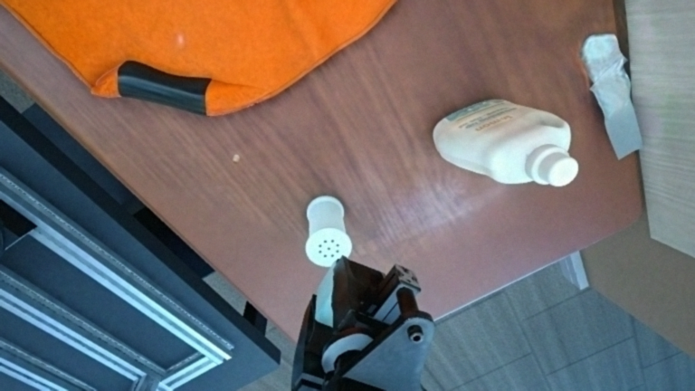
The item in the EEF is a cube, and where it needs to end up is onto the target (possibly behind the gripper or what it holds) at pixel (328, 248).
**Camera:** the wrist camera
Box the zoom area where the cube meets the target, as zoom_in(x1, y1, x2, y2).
zoom_in(270, 190, 400, 320)
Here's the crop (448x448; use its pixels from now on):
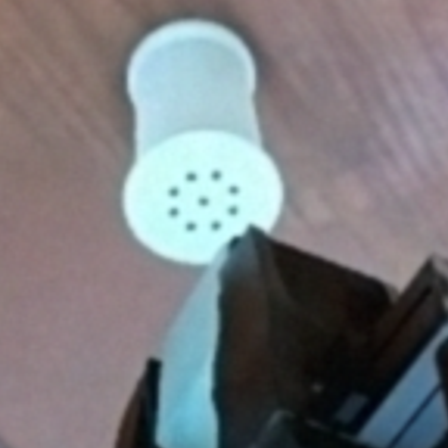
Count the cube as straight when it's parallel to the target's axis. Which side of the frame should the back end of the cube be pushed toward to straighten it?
Right
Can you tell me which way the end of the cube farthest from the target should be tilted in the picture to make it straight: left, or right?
Right
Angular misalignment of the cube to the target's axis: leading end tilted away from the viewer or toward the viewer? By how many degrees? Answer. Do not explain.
Away, 1°
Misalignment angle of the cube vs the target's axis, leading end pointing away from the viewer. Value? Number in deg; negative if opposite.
1
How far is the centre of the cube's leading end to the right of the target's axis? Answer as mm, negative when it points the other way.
7
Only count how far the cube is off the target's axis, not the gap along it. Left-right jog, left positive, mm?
7 mm
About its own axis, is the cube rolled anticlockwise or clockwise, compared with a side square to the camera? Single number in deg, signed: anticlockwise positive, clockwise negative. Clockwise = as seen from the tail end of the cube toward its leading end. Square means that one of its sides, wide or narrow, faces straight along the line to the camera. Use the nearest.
-28
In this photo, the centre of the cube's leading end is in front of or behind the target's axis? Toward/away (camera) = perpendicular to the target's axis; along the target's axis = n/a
Behind
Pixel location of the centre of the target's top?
(203, 201)
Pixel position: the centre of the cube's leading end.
(258, 314)
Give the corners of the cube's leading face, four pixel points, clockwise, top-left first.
(224, 233), (358, 286), (289, 388), (160, 340)
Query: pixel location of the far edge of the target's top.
(212, 265)
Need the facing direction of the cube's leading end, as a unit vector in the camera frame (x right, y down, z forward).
[-0.03, -0.43, 0.90]
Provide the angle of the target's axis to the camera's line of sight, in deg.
35°
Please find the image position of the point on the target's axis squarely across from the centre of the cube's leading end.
(212, 289)
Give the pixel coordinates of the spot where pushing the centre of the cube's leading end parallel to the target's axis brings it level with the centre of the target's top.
(244, 224)
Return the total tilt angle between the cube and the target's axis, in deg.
5°
